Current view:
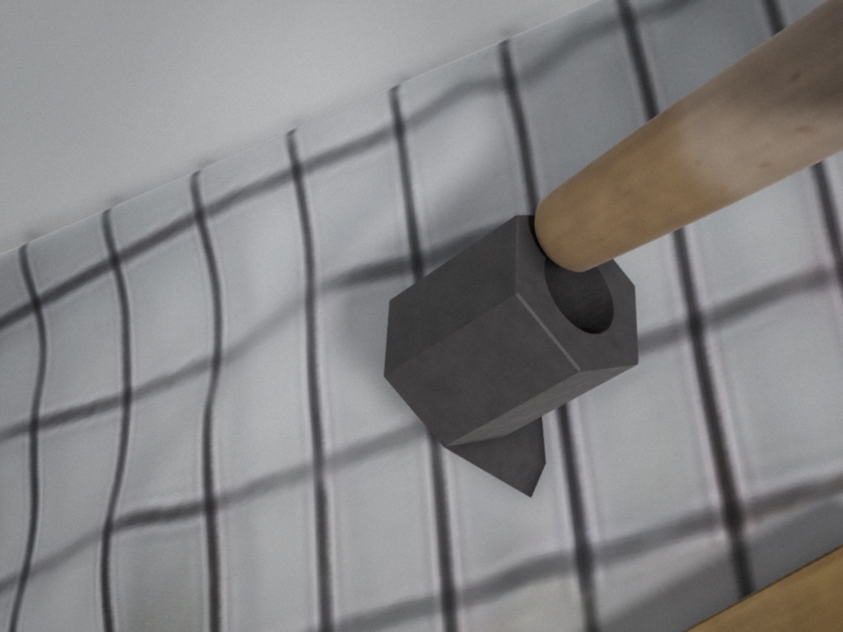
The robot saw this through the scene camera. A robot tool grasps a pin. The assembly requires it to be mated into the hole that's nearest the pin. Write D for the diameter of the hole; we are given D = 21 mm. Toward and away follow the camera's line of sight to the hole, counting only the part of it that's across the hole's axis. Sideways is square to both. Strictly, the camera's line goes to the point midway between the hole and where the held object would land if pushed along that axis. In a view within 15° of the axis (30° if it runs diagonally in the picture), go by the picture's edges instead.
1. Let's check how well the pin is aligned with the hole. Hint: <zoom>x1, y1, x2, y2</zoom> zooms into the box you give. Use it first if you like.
<zoom>363, 0, 843, 480</zoom>
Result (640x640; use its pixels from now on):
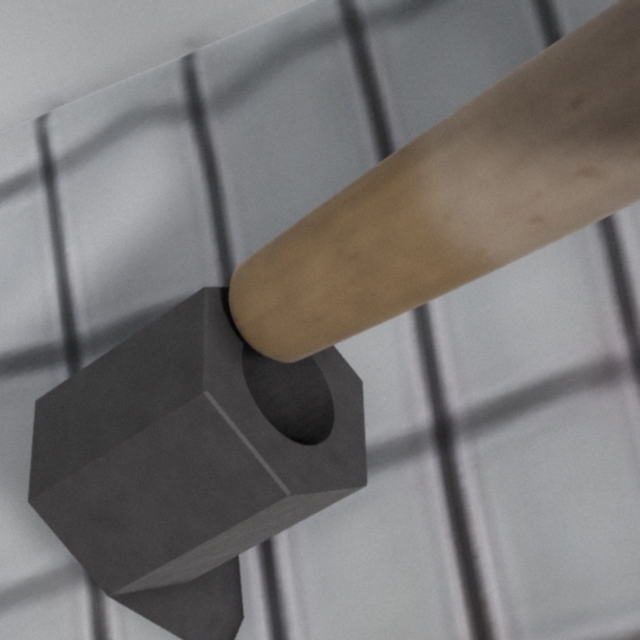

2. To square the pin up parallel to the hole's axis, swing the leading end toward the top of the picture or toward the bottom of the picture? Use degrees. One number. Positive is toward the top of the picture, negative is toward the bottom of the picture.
-2

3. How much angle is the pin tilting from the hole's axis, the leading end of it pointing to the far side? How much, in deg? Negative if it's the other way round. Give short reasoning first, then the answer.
Leading end at (258, 317)
50 mm back along its center line: (501, 177)
If it were straight, that would be at (503, 160)
The difference has a component of 9.3 px to the near side
At about 3.06 px/mm, that's 9.3 / 3.06 = 3.0 mm
Its rear end leans asin(3.0 / 50) = 3° that way, so its leading end points to the far side
Answer: 3

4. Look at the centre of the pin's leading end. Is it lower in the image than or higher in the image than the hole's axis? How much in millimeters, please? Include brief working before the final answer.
Leading end at (258, 317), hole at (288, 385)
Gap along the axis ≈ 1.3 mm
Pushed straight in, it lands at (252, 321)
Its miss has a component of 73.6 px toward the top of the picture
Scale that way ≈ 6.22 px/mm
Offset = 73.6 / 6.22 = 11.8 mm
Answer: Higher, 11.8 mm

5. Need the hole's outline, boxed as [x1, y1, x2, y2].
[241, 327, 334, 445]

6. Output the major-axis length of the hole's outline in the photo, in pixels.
131 px

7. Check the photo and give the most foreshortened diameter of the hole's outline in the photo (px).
73 px

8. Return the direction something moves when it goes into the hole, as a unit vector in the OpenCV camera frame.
[-0.65, 0.42, 0.64]

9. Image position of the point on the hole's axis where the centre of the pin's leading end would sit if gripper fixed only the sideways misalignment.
(294, 382)
